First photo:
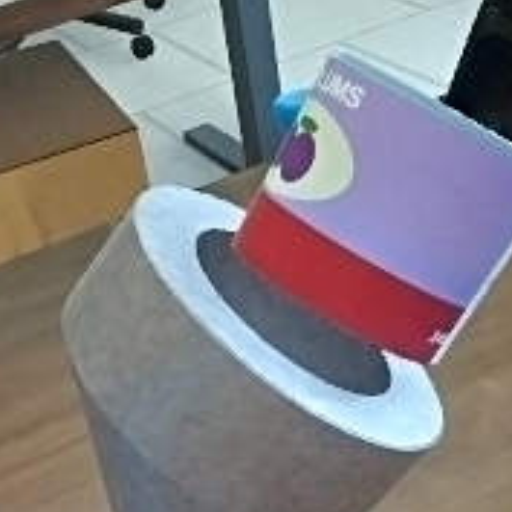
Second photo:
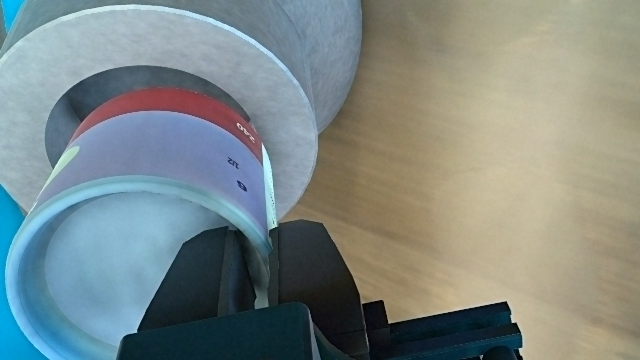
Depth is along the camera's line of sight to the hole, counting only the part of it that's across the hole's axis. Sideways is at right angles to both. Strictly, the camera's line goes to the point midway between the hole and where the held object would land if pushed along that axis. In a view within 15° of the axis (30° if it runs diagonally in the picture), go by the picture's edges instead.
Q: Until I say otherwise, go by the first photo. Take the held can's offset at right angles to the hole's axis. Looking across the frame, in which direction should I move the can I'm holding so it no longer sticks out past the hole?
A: To the left.

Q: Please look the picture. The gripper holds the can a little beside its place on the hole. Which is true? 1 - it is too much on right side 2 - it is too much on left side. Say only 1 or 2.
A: 1

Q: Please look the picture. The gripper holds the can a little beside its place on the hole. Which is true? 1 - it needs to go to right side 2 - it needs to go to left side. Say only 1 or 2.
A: 2

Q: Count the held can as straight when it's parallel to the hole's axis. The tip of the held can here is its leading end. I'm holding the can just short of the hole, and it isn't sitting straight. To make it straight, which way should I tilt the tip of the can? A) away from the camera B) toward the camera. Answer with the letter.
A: A

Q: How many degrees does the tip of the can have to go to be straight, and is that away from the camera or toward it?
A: 9°, away from the camera

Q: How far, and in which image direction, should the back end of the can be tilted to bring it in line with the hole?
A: 9° to the right

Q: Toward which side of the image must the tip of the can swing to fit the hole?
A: Left
